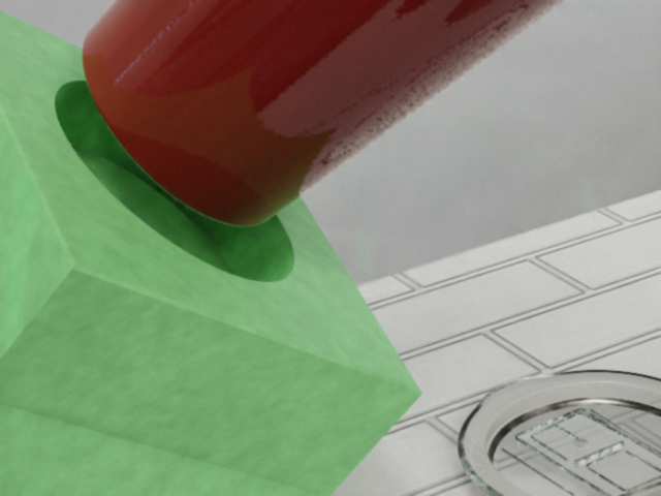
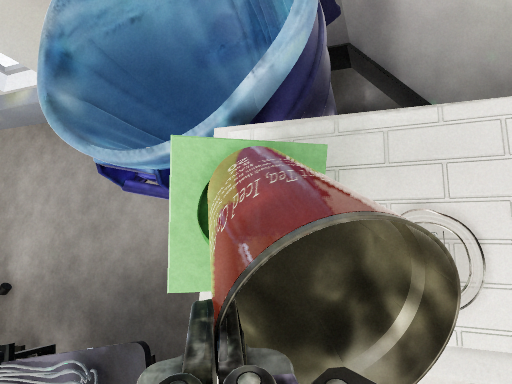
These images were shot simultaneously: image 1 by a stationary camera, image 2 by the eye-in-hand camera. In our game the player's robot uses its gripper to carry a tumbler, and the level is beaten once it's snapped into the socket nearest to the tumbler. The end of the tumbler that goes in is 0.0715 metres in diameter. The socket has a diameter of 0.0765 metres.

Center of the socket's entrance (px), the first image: [177, 178]
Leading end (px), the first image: [180, 124]
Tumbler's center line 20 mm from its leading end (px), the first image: [230, 77]
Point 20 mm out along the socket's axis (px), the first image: [223, 121]
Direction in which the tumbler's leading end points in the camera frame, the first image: [-0.69, 0.57, 0.43]
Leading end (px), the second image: [255, 192]
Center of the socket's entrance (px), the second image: [249, 213]
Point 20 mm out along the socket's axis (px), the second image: [254, 218]
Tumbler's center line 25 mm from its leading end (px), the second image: [263, 205]
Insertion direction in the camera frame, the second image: [-0.21, -0.14, 0.97]
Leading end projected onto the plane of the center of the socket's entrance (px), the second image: [253, 191]
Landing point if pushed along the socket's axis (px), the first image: [164, 144]
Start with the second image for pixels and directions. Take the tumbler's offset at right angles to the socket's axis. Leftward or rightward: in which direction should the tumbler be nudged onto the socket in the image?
Leftward
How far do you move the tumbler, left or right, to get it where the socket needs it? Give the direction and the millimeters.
3.4 mm left
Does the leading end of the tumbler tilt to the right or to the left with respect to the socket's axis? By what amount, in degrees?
Left, 1 degree
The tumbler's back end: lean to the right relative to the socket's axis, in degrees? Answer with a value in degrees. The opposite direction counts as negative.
1
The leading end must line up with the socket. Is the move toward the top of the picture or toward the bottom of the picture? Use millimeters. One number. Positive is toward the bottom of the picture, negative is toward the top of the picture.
16.2
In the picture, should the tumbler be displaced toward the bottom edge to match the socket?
Yes
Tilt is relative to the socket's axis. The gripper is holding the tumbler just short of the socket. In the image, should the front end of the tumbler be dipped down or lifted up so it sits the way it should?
down
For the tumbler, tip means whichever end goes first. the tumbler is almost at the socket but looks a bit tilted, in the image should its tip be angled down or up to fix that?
its tip should be angled down.
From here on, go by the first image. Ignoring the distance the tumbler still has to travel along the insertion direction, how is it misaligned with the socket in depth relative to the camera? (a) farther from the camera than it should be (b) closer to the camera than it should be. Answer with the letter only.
a
